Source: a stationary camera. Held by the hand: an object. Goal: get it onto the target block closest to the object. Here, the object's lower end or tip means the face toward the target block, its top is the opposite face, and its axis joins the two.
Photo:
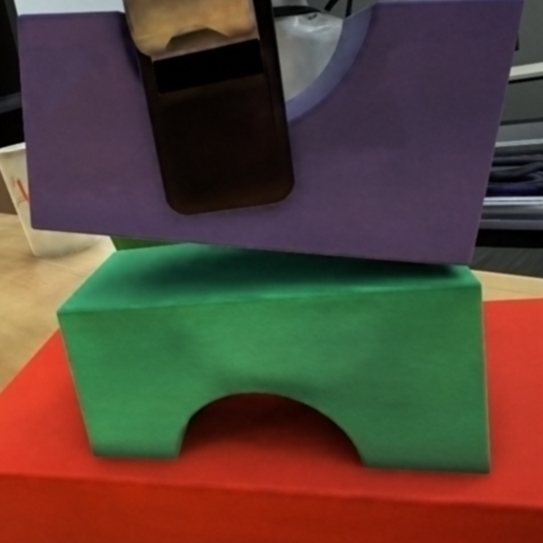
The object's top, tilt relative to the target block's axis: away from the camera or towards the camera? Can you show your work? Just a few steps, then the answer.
If it were straight, the object would be seen about 75° from end-on
It's seen about 73° from end-on
Its top leans 75 - 73 = 2° towards the camera, so its lower end points away from the camera
Answer: Towards
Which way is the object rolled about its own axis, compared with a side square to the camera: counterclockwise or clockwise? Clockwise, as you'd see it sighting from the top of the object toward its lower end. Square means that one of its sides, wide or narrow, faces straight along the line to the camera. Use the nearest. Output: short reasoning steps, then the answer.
Across its lower end, its midline runs from [64, 205] to [437, 231]
Square to the camera, that would run from [61, 207] to [434, 228]
So it's rolled about 3° clockwise
Answer: Clockwise
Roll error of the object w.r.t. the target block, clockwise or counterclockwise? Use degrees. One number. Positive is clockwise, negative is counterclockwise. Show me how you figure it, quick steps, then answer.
Across its lower end, its midline runs from [64, 205] to [437, 231]
Matched to the target block, that would run from [65, 204] to [439, 233]
So it's rolled about 2° counterclockwise
Answer: -2
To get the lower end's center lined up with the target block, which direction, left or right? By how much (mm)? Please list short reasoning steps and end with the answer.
Lower end at [234, 217], target block at [248, 261]
Gap along the axis ≈ 9.7 mm
Pushed straight on, it lands at [240, 260]
Its miss has a component of 7.2 px left
Scale that way ≈ 4.84 px/mm
Offset = 7.2 / 4.84 = 1.5 mm
Answer: Right, 1.5 mm
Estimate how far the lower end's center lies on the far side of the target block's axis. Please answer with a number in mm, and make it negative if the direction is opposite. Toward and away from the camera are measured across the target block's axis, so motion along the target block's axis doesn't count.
0.7
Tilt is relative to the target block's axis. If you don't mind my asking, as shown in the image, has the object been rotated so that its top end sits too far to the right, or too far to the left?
Its top end sits 12° too far to the right.
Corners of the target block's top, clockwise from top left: [110, 249], [428, 216], [489, 281], [52, 309]
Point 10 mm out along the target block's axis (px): [241, 215]
